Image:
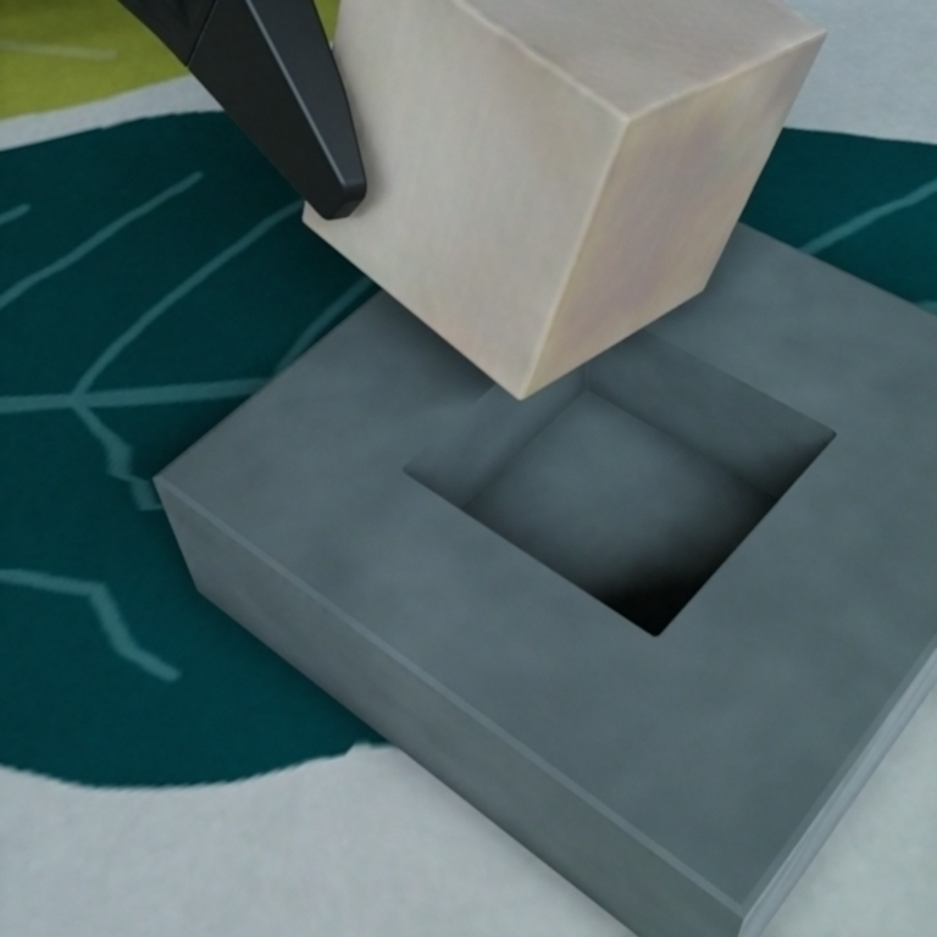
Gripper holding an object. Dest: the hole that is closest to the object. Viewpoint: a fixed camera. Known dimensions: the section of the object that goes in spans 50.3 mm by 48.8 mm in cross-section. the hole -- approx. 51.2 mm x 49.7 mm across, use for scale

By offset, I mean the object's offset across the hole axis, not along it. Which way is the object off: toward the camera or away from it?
Away from the camera, 29.1 mm.
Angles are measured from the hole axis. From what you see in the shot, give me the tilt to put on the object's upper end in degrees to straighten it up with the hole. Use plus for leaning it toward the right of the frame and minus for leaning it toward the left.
-15.9°
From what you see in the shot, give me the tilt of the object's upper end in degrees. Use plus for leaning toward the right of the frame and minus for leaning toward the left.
15.9°
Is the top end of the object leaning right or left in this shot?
Right.
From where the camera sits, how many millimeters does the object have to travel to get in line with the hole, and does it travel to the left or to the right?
18.6 mm, to the right
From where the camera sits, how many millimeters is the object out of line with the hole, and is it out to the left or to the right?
18.6 mm, to the left
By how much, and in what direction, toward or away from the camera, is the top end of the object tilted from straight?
4.9° away from the camera
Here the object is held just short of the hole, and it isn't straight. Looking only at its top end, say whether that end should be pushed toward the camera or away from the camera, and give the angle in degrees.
Toward the camera, 4.9°
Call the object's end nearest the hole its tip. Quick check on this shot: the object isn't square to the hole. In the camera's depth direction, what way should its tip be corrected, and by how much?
Away from the camera, 4.9°
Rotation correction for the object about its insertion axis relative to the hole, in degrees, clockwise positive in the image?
-3.1
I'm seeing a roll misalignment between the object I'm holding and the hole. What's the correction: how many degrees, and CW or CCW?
3.1° CCW
